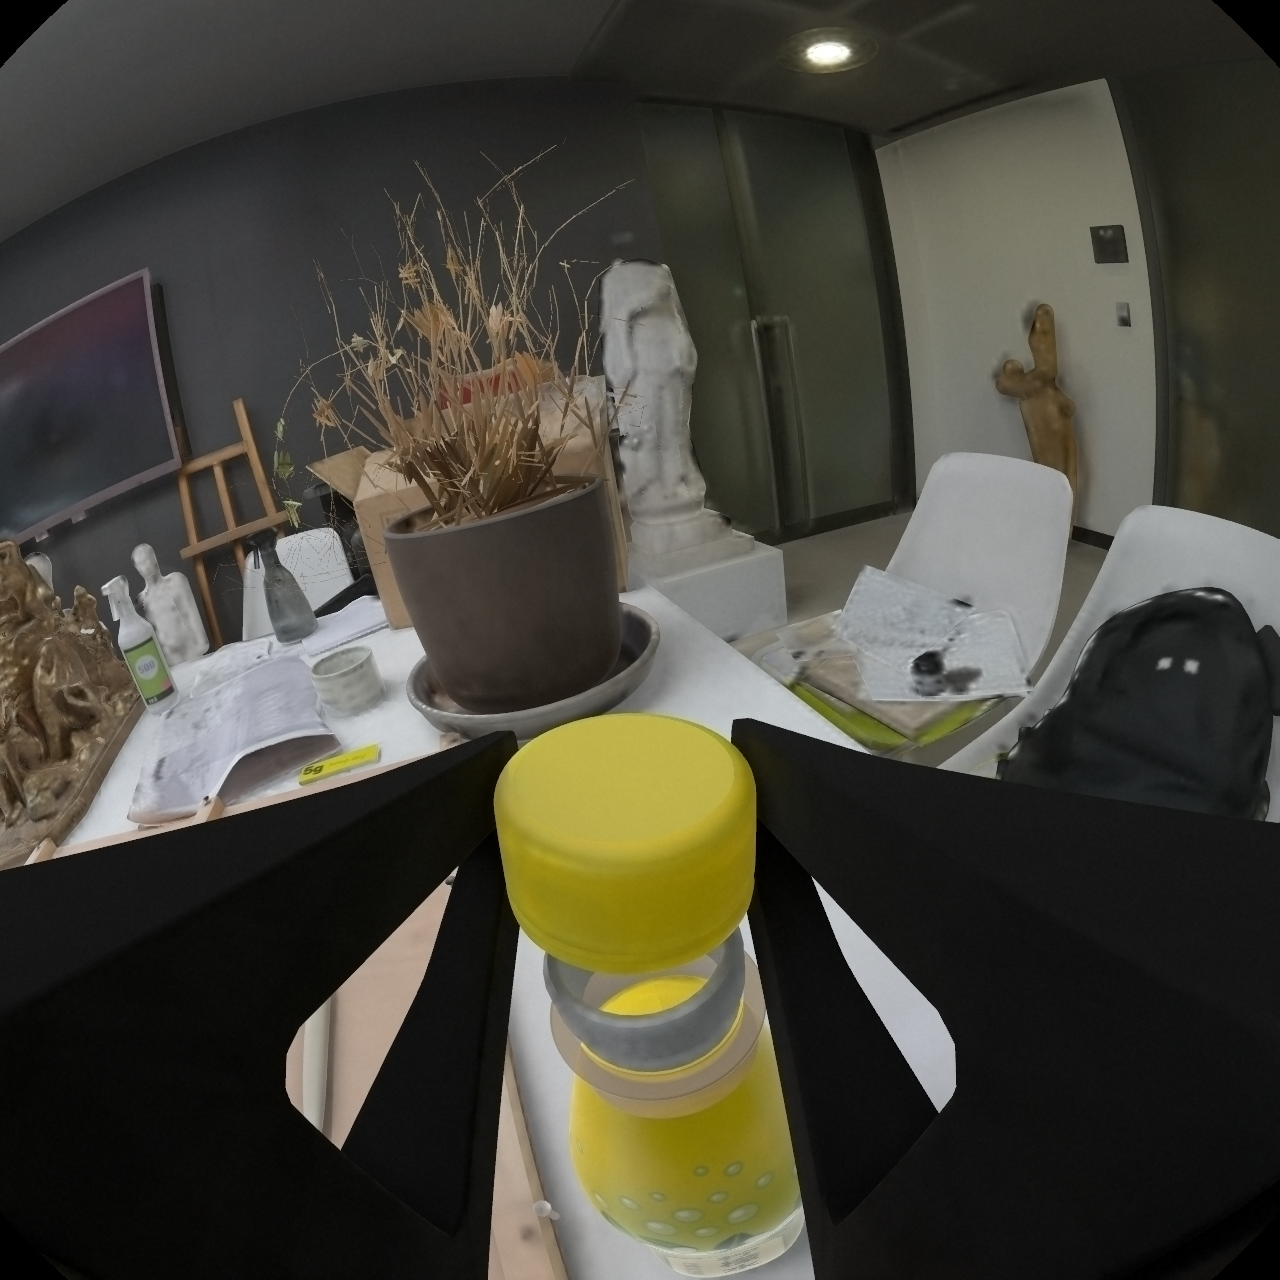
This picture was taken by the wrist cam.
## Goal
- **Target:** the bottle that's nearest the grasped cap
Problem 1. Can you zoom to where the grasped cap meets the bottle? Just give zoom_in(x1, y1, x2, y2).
zoom_in(400, 700, 860, 1160)
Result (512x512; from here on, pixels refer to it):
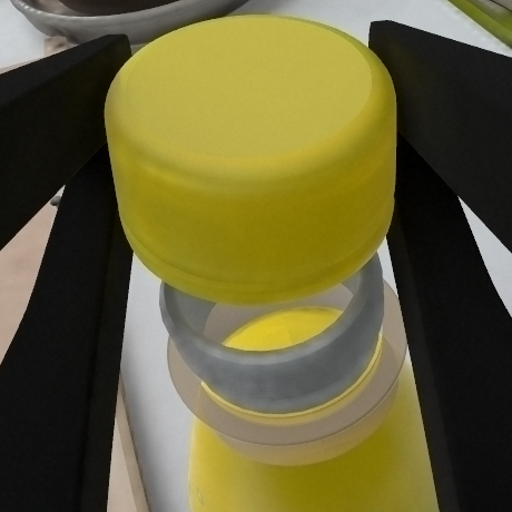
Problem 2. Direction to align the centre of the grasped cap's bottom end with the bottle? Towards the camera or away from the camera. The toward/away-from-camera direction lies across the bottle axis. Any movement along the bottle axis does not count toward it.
towards
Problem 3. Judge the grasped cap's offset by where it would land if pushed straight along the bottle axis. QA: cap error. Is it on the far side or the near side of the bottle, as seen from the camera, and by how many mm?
Far side, 4.9 mm
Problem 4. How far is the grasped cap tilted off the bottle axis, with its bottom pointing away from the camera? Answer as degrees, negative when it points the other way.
-1
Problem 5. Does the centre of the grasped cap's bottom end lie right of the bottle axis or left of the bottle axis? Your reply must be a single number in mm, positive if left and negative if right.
-1.1
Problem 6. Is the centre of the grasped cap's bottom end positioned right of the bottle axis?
yes
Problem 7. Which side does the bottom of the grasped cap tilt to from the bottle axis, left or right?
left
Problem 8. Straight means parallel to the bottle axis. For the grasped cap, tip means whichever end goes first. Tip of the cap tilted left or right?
Left
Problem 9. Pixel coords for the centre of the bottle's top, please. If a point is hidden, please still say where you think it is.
(266, 273)
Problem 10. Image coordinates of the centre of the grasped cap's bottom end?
(257, 202)
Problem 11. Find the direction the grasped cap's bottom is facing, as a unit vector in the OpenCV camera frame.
[0.04, 0.93, 0.37]
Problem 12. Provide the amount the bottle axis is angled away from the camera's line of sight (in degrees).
37
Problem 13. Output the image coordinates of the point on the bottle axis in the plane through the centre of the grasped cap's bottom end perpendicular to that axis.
(256, 236)
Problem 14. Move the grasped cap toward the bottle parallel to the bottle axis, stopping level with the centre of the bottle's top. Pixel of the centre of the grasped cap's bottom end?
(267, 241)
